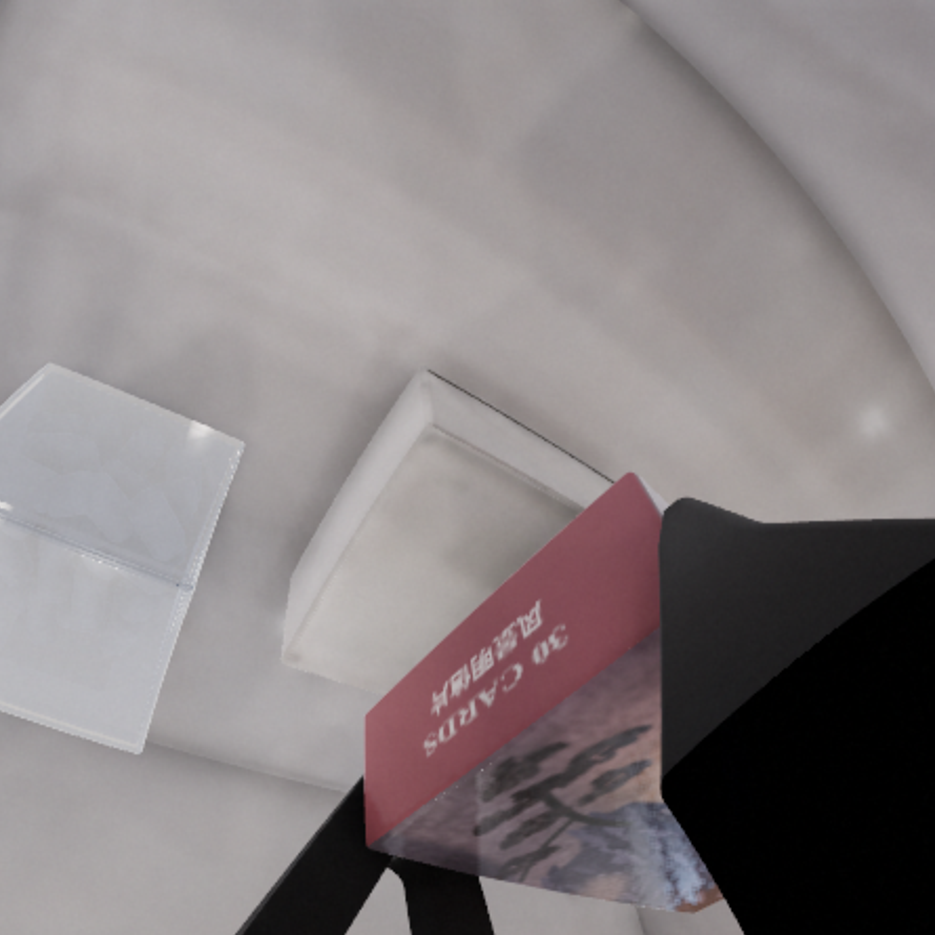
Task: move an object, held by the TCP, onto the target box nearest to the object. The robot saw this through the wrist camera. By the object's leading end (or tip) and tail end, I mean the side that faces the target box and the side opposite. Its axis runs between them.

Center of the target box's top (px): (646, 685)
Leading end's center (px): (655, 711)
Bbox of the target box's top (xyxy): [275, 419, 866, 795]
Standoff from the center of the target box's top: 21.7 mm
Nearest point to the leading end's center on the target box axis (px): (679, 766)
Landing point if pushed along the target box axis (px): (619, 624)

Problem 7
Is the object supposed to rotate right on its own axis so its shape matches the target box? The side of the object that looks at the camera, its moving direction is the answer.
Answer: No

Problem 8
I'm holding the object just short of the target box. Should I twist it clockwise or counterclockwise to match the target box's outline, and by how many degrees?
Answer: Counterclockwise, 7 degrees.

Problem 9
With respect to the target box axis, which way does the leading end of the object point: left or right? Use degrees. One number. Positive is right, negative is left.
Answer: 1

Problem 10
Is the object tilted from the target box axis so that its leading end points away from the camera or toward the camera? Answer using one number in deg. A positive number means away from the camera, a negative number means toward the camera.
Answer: 2

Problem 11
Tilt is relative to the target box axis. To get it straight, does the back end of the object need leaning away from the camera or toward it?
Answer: Away from the camera

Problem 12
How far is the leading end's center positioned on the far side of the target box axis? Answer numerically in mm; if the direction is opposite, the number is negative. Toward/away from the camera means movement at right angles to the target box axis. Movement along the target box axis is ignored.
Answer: -22.8

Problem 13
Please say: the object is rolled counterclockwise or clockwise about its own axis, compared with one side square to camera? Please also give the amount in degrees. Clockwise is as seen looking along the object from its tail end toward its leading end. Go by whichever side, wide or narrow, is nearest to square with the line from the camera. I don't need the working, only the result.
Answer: Counterclockwise, 24°
